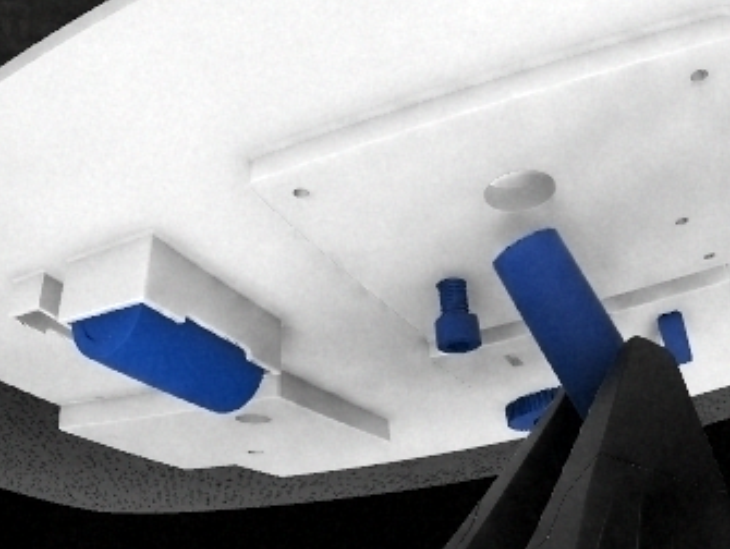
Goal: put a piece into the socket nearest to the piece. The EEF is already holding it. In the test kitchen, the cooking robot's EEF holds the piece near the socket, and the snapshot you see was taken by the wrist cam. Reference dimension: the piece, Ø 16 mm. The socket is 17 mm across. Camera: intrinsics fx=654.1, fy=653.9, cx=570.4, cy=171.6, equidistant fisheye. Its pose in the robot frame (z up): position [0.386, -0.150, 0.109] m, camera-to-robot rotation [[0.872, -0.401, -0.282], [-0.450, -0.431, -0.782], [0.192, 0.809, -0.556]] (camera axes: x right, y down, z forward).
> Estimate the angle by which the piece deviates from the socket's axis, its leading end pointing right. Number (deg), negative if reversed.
-19
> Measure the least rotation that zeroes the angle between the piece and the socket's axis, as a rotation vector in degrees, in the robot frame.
[-21, -12, 0]
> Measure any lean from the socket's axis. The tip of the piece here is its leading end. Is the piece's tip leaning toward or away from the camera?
It's leaning toward the camera.
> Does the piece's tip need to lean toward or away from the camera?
It needs to lean away from the camera.
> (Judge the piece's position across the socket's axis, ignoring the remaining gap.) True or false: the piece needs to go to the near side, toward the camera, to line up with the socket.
False
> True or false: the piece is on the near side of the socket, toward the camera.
True
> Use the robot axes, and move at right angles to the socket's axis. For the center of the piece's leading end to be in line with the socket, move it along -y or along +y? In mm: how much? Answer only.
5.9 mm -y
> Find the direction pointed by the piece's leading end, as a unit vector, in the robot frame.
[-0.20, 0.35, -0.91]
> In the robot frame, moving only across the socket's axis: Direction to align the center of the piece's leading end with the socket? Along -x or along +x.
-x
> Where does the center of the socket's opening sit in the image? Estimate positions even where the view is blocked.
(520, 192)
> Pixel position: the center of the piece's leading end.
(523, 246)
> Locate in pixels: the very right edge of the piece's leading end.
(555, 228)
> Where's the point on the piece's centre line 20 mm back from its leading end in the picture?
(571, 326)
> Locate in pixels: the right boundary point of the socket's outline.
(556, 186)
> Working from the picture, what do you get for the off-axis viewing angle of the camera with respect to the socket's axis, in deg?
57
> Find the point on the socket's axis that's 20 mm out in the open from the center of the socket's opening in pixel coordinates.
(533, 266)
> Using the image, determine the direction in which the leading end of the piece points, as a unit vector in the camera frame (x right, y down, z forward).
[-0.51, -0.81, 0.29]
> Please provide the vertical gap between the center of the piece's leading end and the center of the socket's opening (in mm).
17.7
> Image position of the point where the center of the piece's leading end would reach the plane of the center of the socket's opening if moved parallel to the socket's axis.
(512, 179)
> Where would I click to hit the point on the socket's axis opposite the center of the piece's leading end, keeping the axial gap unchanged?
(532, 257)
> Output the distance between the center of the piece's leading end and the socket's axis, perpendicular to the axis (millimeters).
6.1
